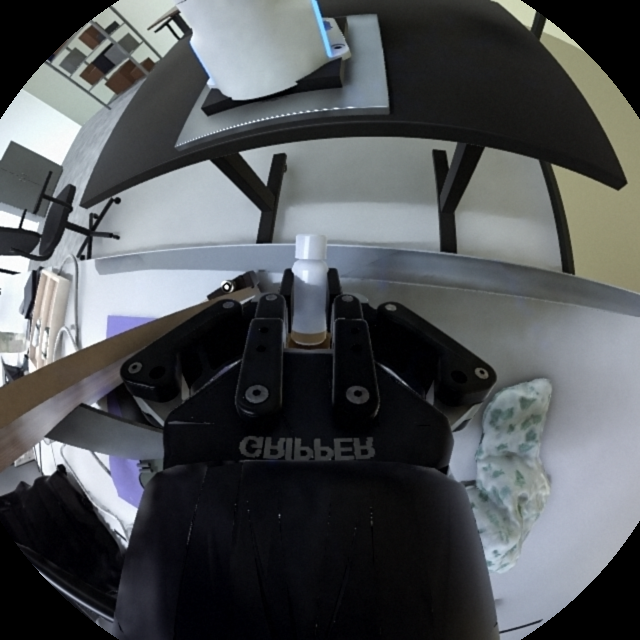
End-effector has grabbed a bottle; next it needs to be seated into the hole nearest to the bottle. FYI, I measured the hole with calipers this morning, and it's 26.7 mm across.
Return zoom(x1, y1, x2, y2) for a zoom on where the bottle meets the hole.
zoom(200, 200, 410, 410)
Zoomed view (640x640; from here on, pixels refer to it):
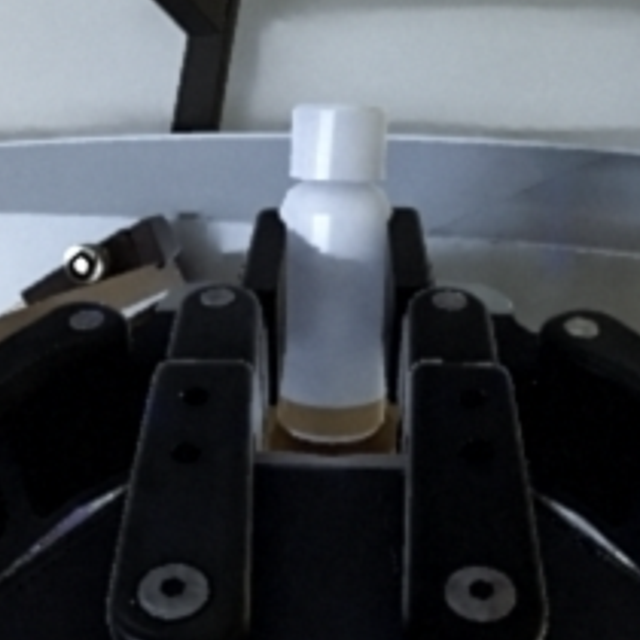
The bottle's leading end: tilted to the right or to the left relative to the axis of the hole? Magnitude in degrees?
7° left
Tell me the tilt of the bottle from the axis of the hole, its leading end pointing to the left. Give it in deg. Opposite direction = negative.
7
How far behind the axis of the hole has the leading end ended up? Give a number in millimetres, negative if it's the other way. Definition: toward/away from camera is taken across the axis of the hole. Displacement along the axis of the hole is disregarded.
0.7
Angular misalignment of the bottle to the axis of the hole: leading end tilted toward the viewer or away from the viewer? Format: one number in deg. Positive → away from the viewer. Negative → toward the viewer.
-12
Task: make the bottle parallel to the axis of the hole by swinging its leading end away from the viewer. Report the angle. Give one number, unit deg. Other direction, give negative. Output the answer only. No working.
12
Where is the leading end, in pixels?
(330, 425)
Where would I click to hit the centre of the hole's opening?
(332, 436)
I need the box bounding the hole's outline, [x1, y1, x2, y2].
[267, 401, 398, 476]
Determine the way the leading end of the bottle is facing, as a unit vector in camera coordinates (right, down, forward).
[-0.04, 0.96, 0.29]
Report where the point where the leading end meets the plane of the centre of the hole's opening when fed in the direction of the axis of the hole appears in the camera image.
(331, 434)
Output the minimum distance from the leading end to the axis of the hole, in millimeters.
0.7
